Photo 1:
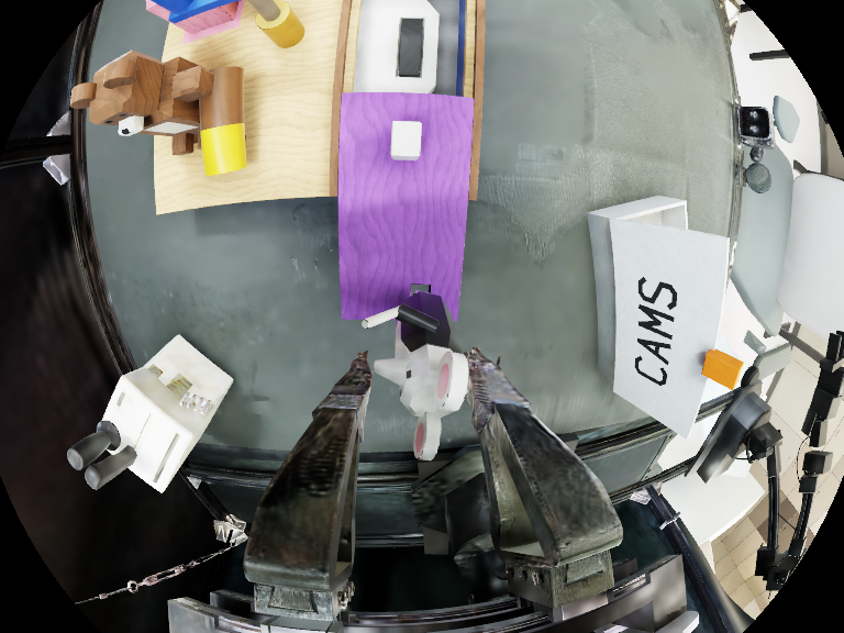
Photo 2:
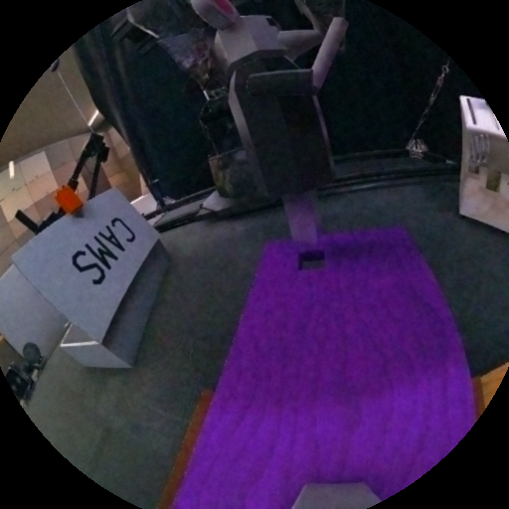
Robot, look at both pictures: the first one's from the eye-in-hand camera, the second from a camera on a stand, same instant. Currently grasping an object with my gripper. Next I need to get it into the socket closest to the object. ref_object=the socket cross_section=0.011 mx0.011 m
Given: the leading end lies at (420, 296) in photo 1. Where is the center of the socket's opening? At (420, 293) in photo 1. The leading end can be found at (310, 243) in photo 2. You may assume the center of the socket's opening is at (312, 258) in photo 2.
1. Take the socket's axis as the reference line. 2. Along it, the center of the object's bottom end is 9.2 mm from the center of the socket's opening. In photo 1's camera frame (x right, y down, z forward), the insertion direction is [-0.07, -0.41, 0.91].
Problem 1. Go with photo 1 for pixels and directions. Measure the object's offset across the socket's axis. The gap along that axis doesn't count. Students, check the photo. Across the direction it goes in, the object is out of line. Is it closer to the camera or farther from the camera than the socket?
Closer

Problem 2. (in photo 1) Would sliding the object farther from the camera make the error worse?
No

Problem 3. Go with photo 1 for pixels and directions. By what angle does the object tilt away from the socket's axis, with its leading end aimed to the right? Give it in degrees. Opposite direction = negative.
1

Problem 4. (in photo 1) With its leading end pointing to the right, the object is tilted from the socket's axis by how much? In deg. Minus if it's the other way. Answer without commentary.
1

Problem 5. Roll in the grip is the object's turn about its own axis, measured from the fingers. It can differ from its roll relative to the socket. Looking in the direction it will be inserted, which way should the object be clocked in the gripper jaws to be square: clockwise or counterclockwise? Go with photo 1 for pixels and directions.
Counterclockwise

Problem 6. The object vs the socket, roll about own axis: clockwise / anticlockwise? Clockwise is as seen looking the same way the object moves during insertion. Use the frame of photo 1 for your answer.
Clockwise

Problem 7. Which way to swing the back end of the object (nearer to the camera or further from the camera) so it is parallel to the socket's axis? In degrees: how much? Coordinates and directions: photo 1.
4° nearer

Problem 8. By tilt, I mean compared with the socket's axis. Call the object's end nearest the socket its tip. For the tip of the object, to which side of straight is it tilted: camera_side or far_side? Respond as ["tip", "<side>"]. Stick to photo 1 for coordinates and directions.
["tip", "camera_side"]
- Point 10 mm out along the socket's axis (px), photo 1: (421, 299)
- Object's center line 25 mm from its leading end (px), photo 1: (423, 317)
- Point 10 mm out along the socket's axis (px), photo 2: (308, 239)
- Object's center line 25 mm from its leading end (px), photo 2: (297, 180)
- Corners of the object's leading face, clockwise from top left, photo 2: (302, 238), (321, 237), (317, 248), (297, 248)
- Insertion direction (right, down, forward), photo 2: [0.31, 0.78, 0.54]
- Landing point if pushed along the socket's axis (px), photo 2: (313, 261)
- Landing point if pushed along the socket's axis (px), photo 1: (419, 291)
